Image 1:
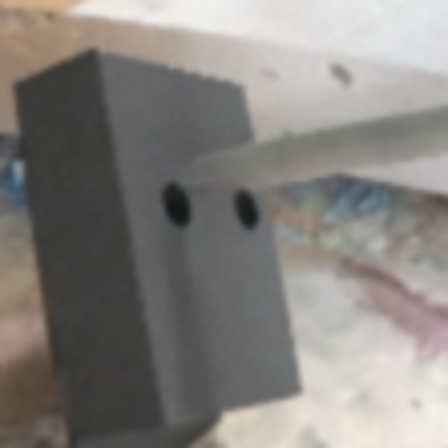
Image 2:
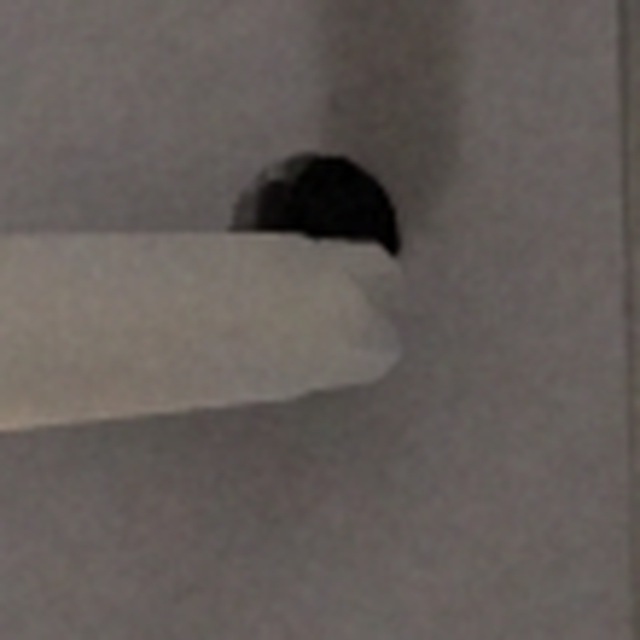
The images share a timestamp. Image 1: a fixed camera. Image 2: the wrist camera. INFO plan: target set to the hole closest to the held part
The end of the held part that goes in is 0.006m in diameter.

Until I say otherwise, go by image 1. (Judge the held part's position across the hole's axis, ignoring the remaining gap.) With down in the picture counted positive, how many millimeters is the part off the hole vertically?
-3.0 mm
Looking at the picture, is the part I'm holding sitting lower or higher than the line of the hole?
higher
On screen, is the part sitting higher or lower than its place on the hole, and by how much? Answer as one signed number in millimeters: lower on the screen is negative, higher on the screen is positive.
+3.0 mm
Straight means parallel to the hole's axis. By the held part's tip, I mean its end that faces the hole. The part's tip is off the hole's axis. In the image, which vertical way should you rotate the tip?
Down
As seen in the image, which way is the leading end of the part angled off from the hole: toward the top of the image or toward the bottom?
top
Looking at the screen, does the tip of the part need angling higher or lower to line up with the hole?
Lower
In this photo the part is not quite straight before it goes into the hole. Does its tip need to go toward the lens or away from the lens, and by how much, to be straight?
Away from the lens, 5°
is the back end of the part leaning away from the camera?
yes
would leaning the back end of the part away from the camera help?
no
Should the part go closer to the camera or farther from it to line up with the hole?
Farther
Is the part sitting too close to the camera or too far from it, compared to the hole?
Too close
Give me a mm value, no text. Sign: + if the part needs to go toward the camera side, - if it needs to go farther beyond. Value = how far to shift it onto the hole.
-1.8
